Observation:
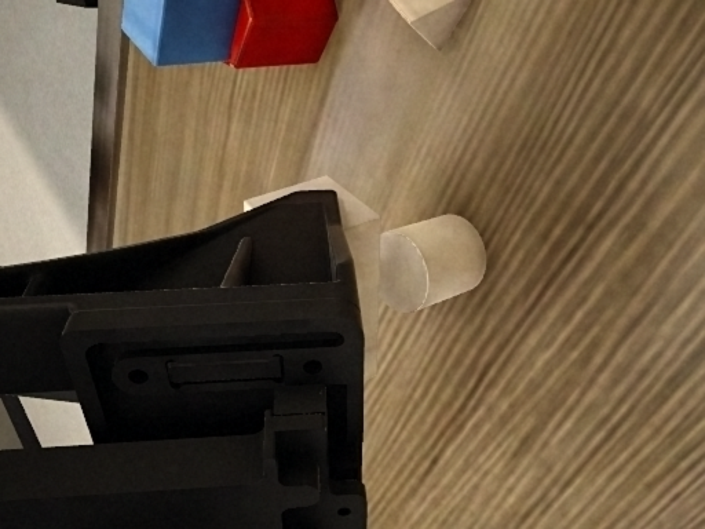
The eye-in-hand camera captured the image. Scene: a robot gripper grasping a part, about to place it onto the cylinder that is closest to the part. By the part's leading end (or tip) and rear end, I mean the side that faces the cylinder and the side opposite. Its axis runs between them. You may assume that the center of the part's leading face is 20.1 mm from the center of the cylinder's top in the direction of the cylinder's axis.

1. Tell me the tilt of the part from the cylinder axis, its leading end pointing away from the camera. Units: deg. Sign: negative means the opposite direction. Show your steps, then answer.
Leading end at (352, 279)
10 mm back along its center line: (325, 289)
If it were straight, that would be at (328, 287)
The difference has a component of 3.8 px further from the camera
At about 1.87 px/mm, that's 3.8 / 1.87 = 2.0 mm
Its rear end leans asin(2.0 / 10) = 12° that way, so its leading end points nearer to the camera
Answer: -12
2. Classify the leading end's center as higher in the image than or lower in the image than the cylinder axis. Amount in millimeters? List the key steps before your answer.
Leading end at (352, 279), cylinder at (396, 272)
Gap along the axis ≈ 20.1 mm
Pushed straight on, it lands at (397, 264)
Its miss has a component of 7.9 px toward the top of the picture
Scale that way ≈ 2.97 px/mm
Offset = 7.9 / 2.97 = 2.7 mm
Answer: Higher, 2.7 mm
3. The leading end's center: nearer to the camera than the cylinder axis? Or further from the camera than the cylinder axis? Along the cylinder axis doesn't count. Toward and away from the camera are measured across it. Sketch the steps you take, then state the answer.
Leading end at (352, 279), cylinder at (396, 272)
Gap along the axis ≈ 20.1 mm
Pushed straight on, it lands at (397, 264)
Its miss has a component of 4.4 px nearer to the camera
Scale that way ≈ 1.97 px/mm
Offset = 4.4 / 1.97 = 2.2 mm
Answer: Nearer
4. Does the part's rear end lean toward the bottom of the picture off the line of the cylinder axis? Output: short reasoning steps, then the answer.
Leading end at (352, 279)
10 mm back along its center line: (325, 289)
If it were straight, that would be at (328, 287)
The difference has a component of 1.4 px toward the bottom of the picture
At about 3.24 px/mm, that's 1.4 / 3.24 = 0.4 mm
Its rear end leans asin(0.4 / 10) = 2° that way, so its leading end points toward the top of the picture
Answer: Yes
